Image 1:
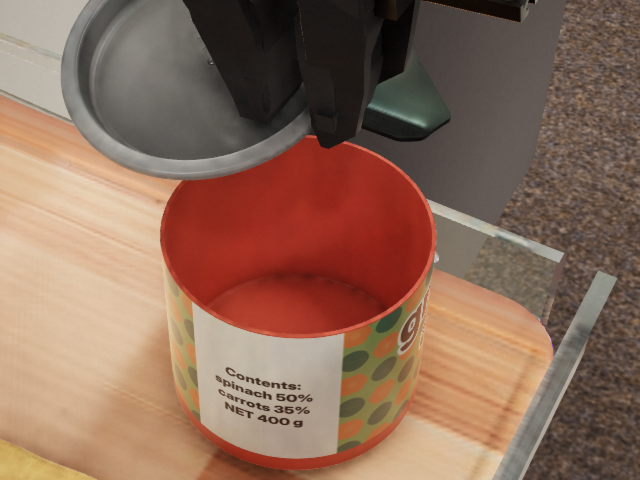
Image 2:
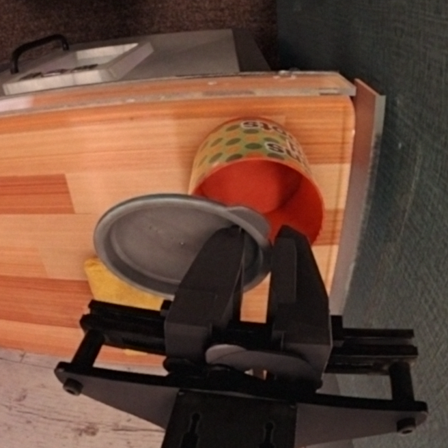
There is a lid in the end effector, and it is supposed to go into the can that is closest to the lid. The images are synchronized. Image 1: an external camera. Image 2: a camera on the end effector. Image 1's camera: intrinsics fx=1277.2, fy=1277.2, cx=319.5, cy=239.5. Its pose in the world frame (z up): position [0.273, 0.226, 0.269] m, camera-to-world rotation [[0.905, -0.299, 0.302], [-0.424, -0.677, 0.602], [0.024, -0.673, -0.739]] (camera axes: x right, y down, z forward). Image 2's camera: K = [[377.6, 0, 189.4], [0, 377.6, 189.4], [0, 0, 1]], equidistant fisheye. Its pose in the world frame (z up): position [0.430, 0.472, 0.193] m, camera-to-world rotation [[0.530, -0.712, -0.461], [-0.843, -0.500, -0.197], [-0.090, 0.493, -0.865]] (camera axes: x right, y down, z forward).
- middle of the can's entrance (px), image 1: [298, 228]
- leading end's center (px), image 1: [211, 66]
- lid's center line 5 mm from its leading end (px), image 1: [206, 52]
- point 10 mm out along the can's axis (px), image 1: [299, 198]
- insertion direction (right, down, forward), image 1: [-0.02, 0.67, 0.74]
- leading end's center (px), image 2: [183, 245]
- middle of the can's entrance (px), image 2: [255, 222]
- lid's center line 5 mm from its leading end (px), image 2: [182, 256]
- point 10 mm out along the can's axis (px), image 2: [256, 235]
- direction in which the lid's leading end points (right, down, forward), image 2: [0.11, -0.71, 0.69]
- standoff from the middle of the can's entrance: 29 mm
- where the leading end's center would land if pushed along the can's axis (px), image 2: [190, 204]
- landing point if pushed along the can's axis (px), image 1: [216, 159]
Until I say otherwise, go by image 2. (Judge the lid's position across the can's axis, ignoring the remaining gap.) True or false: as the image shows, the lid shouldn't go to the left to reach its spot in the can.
True
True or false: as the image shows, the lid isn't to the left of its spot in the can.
False
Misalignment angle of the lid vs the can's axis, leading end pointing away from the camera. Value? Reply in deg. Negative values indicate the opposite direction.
-16.2
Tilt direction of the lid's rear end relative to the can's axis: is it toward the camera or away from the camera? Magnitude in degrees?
away, 16.2°
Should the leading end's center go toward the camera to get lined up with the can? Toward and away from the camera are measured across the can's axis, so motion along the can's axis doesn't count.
no
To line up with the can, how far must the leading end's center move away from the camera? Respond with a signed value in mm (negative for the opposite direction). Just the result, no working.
9
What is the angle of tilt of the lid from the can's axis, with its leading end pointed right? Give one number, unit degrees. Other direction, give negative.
1.9
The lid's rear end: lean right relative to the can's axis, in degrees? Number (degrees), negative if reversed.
-1.9
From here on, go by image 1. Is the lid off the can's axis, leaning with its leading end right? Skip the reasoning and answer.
yes
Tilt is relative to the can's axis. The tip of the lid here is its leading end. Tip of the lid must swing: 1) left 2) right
1
